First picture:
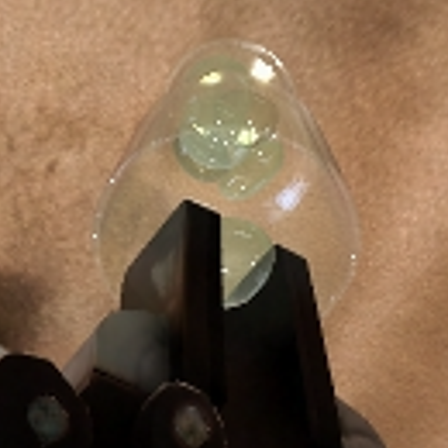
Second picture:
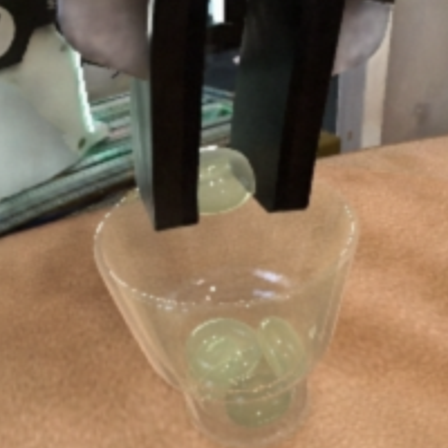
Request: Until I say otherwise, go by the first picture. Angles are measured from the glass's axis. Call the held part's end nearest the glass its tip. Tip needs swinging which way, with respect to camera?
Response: Away from the camera.
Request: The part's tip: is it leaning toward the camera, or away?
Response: toward
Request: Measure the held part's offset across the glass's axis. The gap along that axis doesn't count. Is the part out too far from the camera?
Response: No
